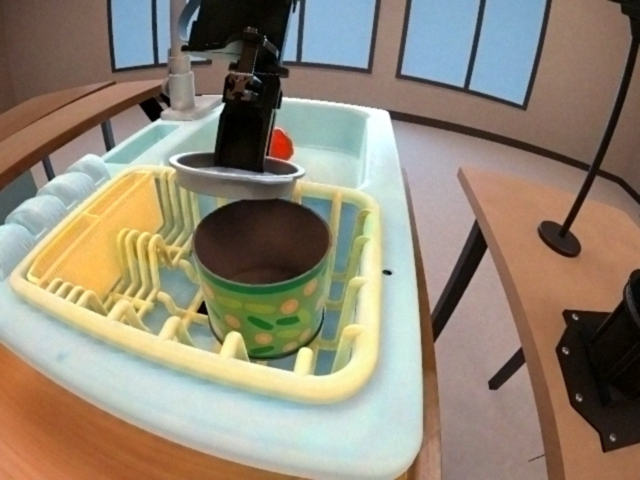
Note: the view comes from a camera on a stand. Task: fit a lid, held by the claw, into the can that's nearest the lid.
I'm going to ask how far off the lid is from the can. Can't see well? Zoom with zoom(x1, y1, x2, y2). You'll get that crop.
zoom(50, 100, 360, 410)
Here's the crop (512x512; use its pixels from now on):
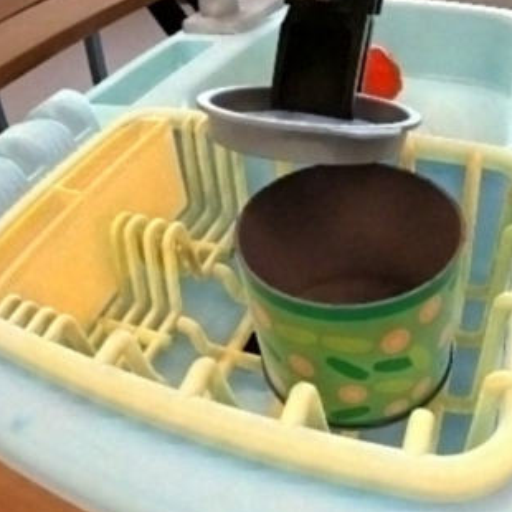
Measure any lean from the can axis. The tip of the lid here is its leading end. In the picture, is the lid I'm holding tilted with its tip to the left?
Yes
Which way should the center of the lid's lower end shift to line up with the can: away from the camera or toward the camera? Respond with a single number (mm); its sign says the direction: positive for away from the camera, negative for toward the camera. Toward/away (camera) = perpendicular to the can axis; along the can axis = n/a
-24.2
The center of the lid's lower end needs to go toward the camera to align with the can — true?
Yes
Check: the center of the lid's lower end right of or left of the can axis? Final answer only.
Left
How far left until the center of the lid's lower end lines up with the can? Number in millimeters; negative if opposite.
-10.4
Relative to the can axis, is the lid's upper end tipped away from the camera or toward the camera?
Away
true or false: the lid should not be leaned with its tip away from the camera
false
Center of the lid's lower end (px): (306,136)
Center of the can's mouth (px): (348,222)
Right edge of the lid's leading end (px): (404,145)
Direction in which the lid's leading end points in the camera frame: [-0.17, 0.92, 0.36]
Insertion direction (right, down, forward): [-0.08, 0.78, 0.63]
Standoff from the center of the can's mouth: 14.2 mm
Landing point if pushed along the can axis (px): (309,177)
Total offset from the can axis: 26.3 mm
